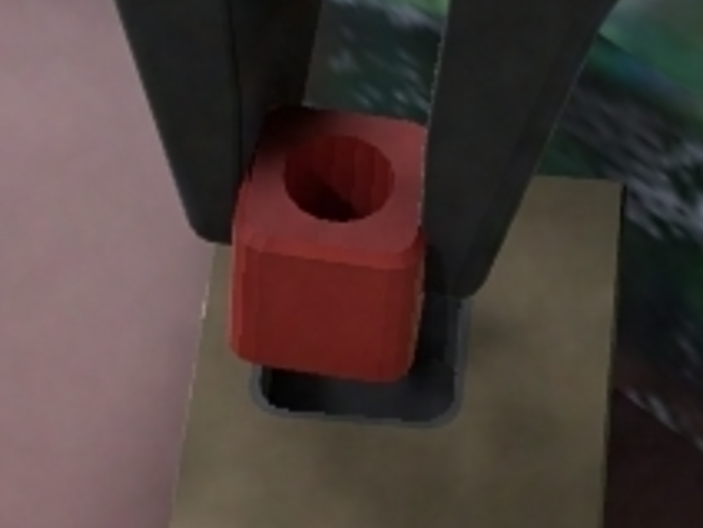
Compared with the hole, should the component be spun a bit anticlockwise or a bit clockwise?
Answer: anticlockwise
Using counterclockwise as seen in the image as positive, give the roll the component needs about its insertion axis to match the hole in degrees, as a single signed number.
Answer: 2
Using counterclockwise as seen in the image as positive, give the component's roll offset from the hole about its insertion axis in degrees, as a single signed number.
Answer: -2
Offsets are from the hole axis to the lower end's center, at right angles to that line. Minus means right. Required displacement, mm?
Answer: -2 mm
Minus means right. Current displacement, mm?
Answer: 2 mm
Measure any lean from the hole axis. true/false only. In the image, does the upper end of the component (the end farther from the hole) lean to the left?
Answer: false
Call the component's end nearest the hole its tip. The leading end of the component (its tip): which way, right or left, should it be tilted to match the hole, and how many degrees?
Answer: Right, 2°
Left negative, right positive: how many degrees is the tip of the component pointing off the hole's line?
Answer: -2°
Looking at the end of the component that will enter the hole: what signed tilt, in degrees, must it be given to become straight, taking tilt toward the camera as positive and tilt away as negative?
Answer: 5°
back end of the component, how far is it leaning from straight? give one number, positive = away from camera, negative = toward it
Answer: -5°
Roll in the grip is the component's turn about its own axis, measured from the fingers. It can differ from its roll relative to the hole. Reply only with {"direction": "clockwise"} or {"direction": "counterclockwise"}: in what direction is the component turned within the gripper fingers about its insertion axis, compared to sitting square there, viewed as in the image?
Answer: {"direction": "counterclockwise"}
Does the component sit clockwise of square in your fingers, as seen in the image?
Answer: No
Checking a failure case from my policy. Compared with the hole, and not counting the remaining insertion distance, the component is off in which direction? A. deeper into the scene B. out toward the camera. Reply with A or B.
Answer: B
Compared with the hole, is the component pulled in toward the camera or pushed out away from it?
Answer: Pulled in
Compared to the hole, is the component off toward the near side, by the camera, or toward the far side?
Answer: Toward the near side, 2 mm.
